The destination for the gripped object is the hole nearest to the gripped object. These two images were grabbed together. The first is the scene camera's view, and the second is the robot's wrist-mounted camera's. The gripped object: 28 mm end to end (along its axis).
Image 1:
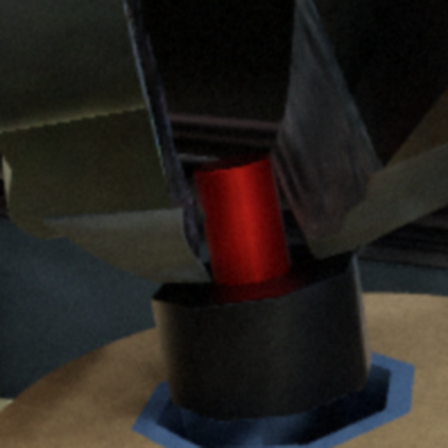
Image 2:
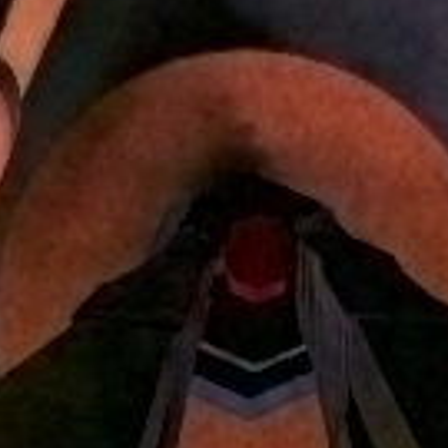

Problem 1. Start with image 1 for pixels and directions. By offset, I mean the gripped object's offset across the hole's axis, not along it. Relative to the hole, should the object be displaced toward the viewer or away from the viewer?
Toward the viewer
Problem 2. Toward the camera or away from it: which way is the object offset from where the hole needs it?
Away
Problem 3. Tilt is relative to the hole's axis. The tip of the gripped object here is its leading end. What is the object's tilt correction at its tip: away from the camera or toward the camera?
The tip needs 2° away from the camera.
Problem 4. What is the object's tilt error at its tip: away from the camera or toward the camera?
The tip is off by 2° toward the camera.
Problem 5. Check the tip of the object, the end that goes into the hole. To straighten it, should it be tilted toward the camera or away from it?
Away from it
